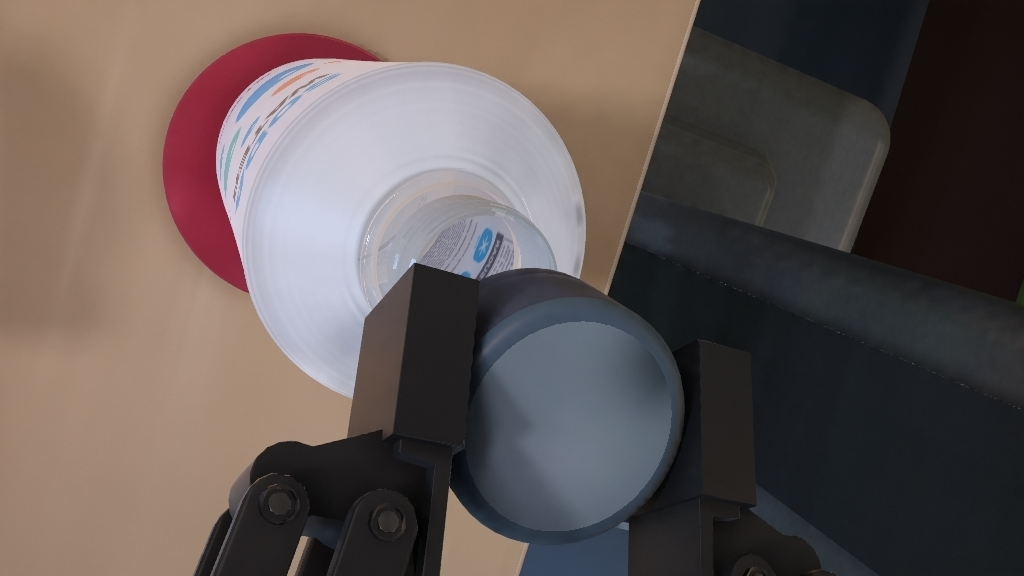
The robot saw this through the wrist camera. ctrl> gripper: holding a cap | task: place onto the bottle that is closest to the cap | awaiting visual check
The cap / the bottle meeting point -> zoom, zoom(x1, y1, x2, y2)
zoom(240, 40, 770, 570)
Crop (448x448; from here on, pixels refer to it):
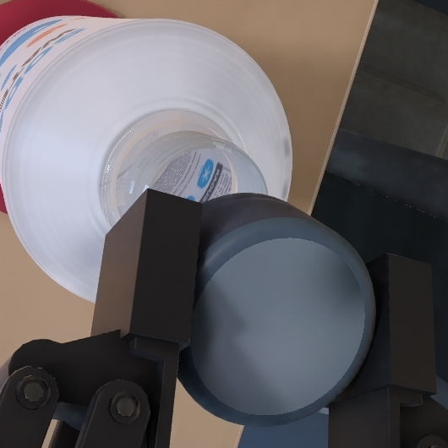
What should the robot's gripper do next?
Move the cap 2.3 mm right and 7.0 mm up in the image. Then guide it straight on.
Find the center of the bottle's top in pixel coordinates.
(206,208)
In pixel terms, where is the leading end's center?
(239,289)
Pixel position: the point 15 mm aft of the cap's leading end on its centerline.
(273,321)
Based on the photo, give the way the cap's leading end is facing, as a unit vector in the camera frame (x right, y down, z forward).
[-0.30, -0.21, 0.93]
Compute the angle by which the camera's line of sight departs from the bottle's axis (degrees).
21.4°
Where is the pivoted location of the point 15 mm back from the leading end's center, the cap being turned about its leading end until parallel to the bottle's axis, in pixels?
(274,323)
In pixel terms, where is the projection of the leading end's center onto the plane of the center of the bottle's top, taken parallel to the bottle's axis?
(194,246)
